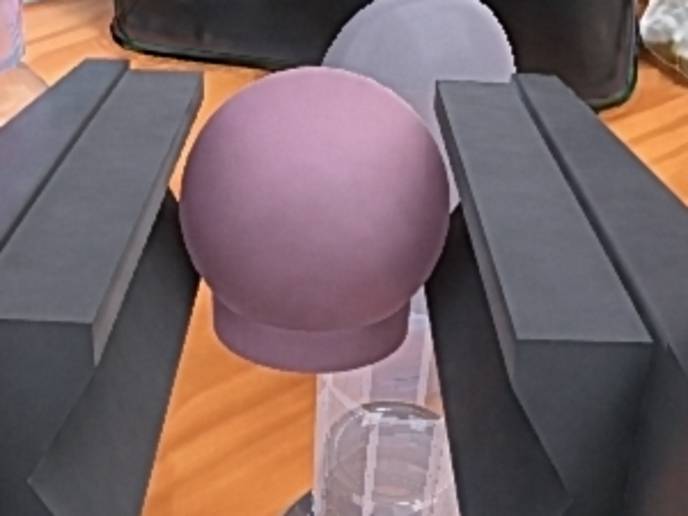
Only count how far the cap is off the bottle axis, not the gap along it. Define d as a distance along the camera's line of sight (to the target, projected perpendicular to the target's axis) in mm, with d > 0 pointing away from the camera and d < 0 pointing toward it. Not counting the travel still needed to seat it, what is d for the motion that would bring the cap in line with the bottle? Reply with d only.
0.7
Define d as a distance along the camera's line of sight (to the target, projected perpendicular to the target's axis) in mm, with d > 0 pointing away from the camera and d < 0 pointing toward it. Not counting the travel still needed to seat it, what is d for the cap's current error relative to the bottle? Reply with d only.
-0.7
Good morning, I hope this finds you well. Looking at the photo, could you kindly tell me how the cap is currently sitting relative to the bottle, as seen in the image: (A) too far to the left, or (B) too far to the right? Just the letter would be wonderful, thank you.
A
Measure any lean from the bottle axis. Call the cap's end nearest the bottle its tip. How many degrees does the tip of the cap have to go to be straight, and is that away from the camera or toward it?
13.1°, away from the camera
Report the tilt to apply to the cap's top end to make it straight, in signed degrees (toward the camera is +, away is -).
+13.1°
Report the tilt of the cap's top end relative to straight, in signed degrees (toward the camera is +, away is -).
-13.1°
